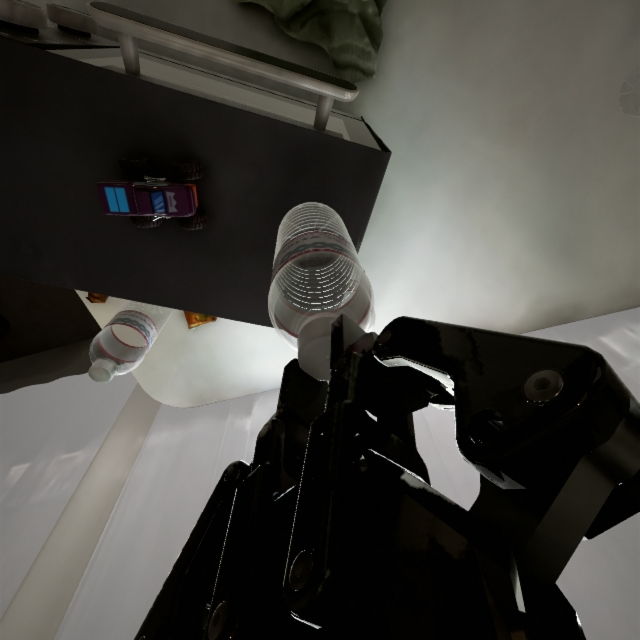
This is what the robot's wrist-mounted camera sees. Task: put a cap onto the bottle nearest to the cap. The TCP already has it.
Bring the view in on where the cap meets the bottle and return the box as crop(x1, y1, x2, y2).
crop(270, 250, 390, 370)
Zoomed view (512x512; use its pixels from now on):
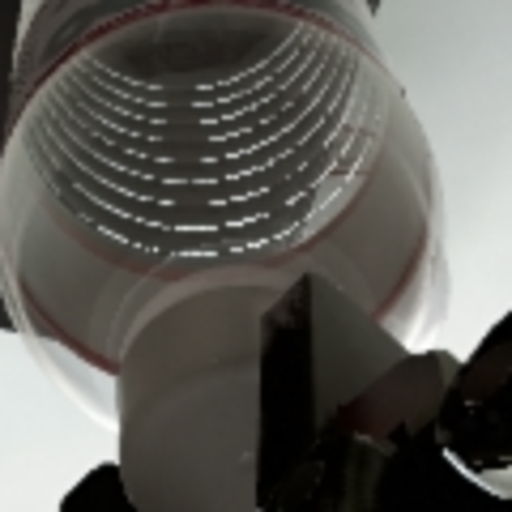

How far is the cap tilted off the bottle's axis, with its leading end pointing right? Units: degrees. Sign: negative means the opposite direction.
0

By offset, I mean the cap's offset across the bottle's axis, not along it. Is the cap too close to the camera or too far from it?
Too close

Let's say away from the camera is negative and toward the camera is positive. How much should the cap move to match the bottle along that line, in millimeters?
-7.1 mm

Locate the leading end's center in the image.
(240, 393)

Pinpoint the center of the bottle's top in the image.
(238, 373)

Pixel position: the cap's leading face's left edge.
(117, 408)

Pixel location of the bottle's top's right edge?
(355, 358)

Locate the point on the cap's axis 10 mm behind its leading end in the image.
(246, 447)

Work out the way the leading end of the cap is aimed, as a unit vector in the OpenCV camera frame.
[-0.05, -0.50, 0.87]

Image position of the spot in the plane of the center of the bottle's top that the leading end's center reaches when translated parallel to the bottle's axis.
(231, 323)

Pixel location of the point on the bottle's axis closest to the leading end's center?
(247, 445)
